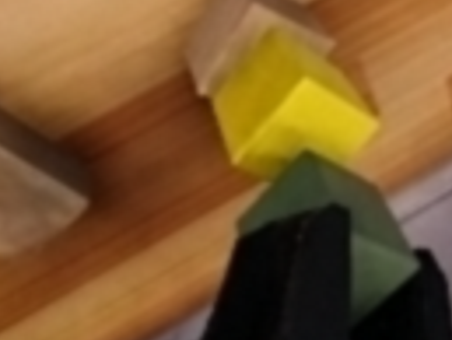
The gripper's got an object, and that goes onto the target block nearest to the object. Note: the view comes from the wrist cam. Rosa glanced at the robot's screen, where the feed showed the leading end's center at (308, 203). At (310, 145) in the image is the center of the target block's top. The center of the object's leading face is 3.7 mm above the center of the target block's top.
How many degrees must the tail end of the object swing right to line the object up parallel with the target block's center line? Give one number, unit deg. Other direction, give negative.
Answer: 5
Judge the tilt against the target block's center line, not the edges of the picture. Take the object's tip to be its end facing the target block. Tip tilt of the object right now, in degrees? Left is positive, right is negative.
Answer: -5°
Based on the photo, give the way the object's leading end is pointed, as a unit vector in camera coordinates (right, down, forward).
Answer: [-0.31, -0.58, 0.76]
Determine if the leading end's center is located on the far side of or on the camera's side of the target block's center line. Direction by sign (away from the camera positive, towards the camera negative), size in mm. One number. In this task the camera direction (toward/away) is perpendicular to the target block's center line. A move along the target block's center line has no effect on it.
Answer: 13.9
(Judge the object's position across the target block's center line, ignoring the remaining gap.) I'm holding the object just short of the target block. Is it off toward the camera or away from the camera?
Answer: It's off away from the camera.
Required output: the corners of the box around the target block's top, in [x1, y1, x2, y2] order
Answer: [231, 76, 383, 202]
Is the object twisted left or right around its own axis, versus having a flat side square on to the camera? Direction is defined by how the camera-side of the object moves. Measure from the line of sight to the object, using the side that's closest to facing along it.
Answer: left
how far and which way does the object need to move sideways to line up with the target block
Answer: 7.4 mm right
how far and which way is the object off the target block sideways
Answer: 7.4 mm left
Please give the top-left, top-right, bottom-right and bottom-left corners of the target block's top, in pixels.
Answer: (305, 76), (383, 124), (315, 202), (231, 167)
